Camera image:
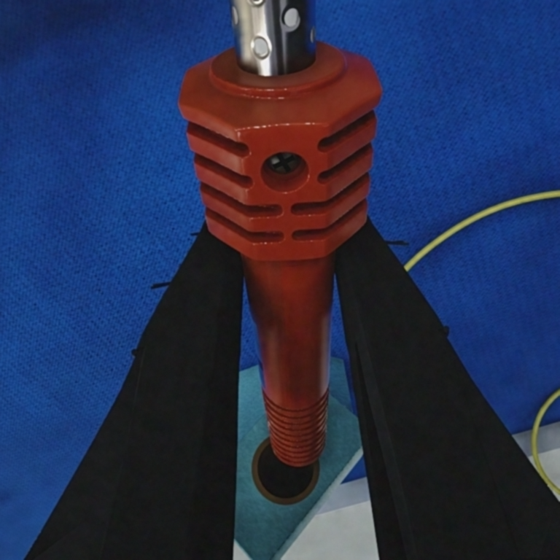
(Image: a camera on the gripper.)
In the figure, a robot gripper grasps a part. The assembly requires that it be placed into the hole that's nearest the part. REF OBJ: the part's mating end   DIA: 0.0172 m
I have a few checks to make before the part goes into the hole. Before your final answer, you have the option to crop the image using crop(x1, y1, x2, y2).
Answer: crop(220, 310, 450, 540)
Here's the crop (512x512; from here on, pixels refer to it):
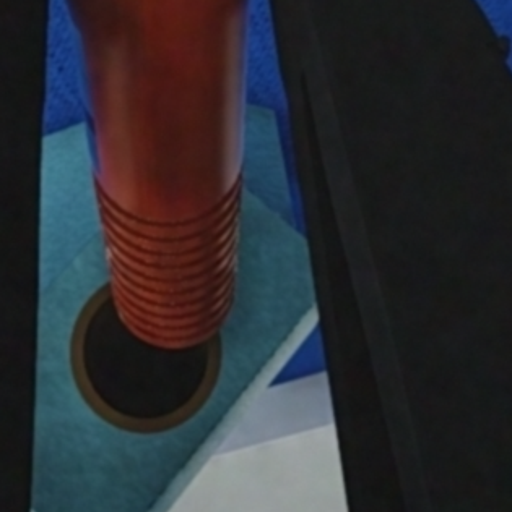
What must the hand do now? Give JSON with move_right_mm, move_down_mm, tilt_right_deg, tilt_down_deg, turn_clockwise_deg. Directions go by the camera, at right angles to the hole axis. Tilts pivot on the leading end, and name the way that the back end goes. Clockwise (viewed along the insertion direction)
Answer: {"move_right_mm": -4.3, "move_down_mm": 6.3, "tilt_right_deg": 0, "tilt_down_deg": 11, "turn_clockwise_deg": 0}
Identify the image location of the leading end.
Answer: (174,289)
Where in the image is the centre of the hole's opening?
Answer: (145,349)
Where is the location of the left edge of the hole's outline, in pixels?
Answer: (83,349)
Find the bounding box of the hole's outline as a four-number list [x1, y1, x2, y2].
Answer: [83, 284, 208, 418]
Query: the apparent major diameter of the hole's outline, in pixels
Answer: 133
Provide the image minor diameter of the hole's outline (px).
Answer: 124
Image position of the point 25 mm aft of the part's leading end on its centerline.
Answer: (169,200)
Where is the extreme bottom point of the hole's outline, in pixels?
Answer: (146,418)
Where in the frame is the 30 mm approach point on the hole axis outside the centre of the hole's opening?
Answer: (134,301)
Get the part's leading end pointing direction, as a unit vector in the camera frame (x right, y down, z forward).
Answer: [0.05, 0.69, 0.72]
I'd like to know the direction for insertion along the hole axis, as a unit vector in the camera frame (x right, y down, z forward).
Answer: [0.05, 0.54, 0.84]
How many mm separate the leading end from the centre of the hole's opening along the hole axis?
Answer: Hard to tell when looking along the axis: probably 0 to 12 mm. A look from the side would settle it.
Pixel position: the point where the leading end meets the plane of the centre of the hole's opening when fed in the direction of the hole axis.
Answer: (175,303)
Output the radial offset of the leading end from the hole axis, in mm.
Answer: 7.6
